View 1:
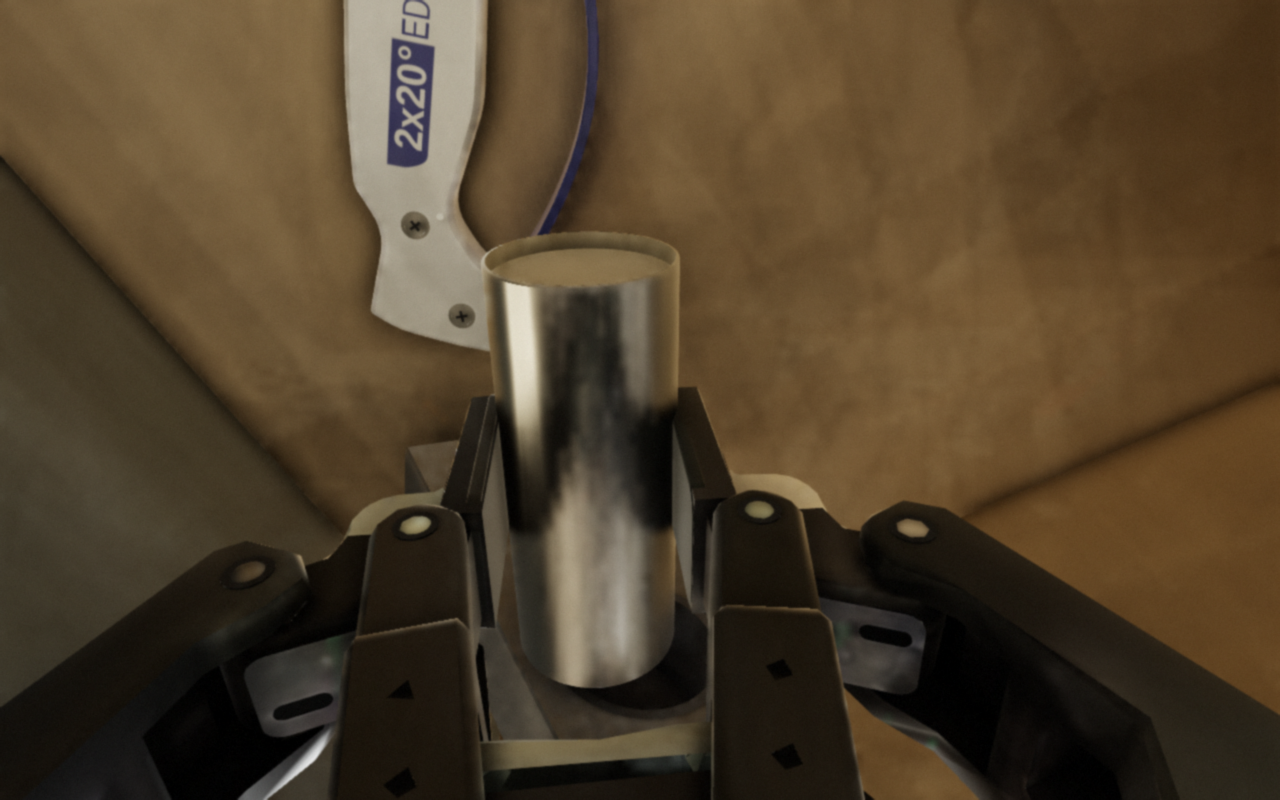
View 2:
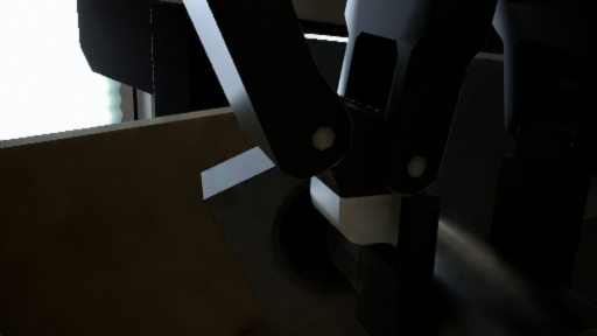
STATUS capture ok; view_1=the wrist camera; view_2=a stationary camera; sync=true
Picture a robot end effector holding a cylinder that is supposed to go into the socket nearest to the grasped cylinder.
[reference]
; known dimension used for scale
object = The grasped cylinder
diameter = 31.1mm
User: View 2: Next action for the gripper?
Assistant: Tilt the cylinder's rear end 9° to the left, pivoting on its leading end. Move the cylinder 9.8 mm to the left and 3.6 mm toward the bottom of the picture. Then guide it straight in.
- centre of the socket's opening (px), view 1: (637, 643)
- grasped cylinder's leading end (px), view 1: (597, 628)
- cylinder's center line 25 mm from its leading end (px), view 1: (593, 528)
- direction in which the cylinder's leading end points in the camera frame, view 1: [0.01, 0.89, 0.45]
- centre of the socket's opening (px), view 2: (337, 233)
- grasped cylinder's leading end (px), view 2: (377, 229)
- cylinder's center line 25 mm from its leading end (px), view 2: (422, 269)
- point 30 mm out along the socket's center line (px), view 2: (366, 280)
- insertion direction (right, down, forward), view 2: [-0.18, -0.29, 0.94]
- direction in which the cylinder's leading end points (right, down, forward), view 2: [-0.33, -0.30, 0.90]
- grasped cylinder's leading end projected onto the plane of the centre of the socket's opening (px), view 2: (369, 220)
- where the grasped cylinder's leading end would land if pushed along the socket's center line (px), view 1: (593, 655)
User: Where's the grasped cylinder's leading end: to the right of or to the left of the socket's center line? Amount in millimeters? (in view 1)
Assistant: left, 8.8 mm
